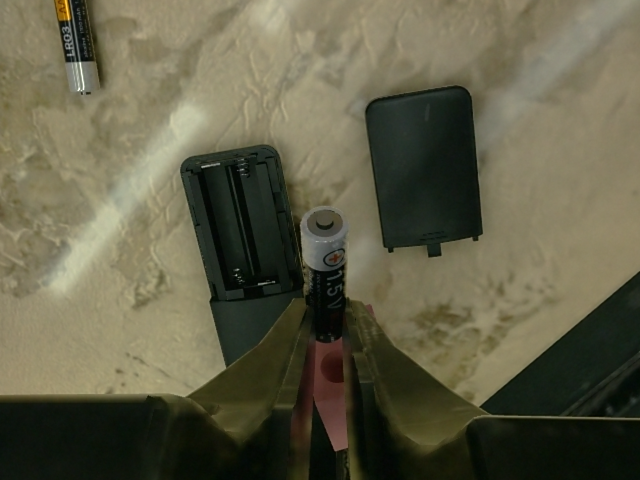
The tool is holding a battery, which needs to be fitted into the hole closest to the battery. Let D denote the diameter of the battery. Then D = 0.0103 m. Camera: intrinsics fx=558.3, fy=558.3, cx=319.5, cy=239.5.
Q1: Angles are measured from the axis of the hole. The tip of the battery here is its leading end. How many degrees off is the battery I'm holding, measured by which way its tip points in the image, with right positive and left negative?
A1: -8°

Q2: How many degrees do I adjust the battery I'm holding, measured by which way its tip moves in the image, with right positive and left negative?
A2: 8°

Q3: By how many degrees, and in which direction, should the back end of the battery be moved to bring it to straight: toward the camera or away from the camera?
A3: 3°, away from the camera
